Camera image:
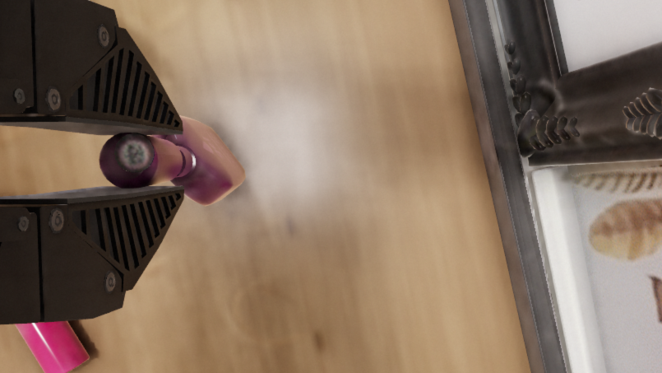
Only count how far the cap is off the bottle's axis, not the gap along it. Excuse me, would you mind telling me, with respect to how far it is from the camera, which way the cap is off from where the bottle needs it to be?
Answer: Too far from the camera
